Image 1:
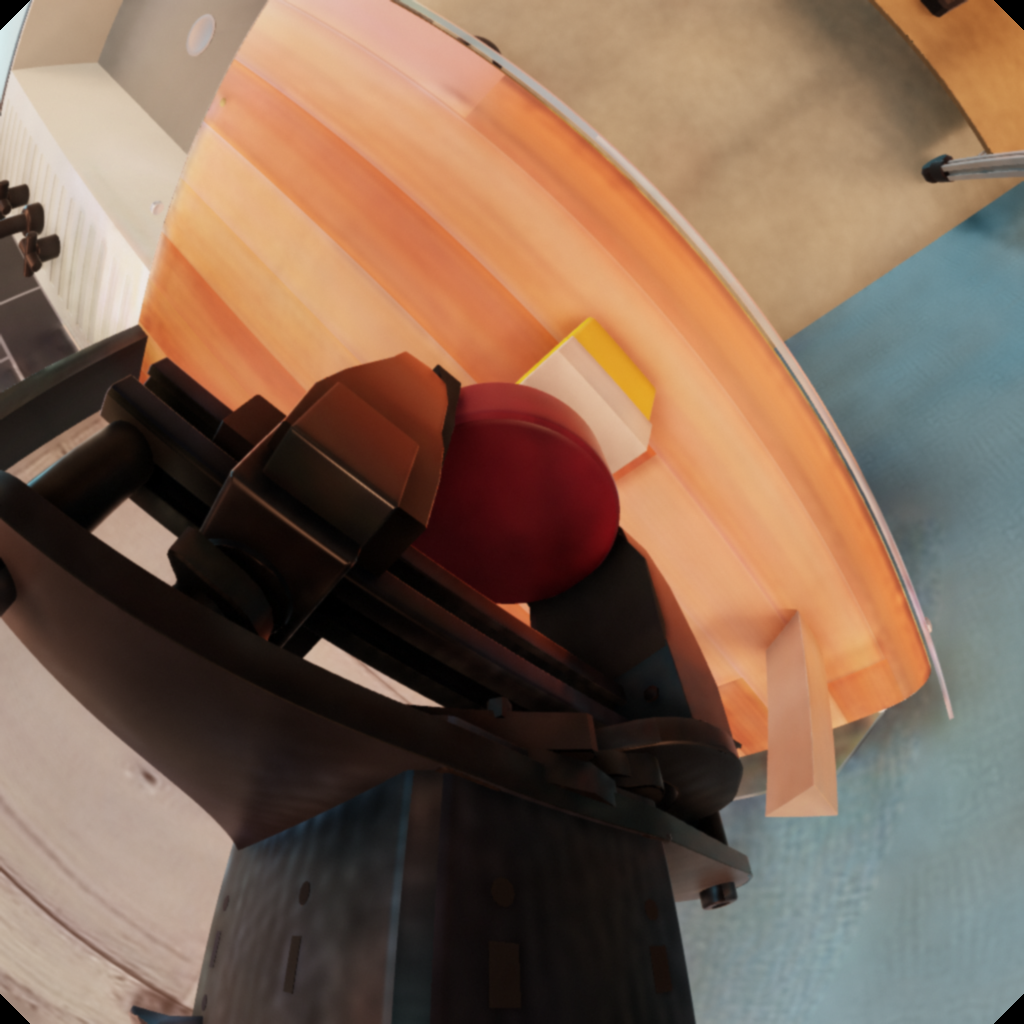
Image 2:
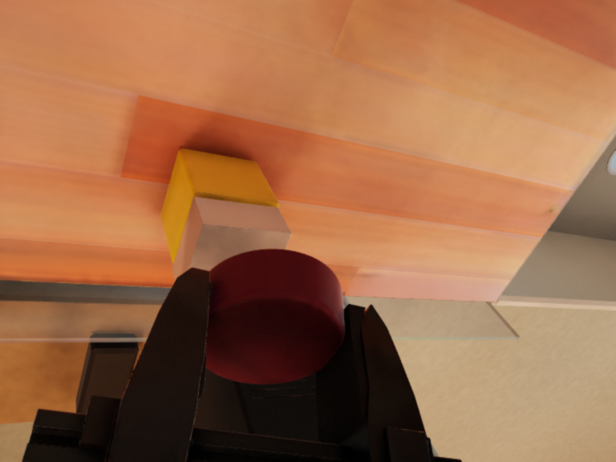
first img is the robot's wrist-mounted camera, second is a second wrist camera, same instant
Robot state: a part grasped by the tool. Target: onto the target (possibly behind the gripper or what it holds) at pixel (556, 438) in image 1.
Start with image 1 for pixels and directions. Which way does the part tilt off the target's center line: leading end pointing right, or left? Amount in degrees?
Left, 17°
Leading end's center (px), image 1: x=500, y=477
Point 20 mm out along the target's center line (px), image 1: x=529, y=481
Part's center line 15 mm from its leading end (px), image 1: x=494, y=523
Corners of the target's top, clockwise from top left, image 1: x=471, y=428, x=557, y=348, x=648, y=451, x=554, y=514
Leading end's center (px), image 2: x=270, y=296
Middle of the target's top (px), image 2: x=235, y=266
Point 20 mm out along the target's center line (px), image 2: x=252, y=311
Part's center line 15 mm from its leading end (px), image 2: x=271, y=341
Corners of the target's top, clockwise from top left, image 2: x=202, y=223, x=293, y=232, x=263, y=302, x=178, y=299
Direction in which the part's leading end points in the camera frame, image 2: [-0.07, -0.69, 0.72]
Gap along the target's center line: 19.0 mm
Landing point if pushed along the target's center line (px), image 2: x=252, y=255
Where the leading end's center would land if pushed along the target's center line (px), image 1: x=529, y=437
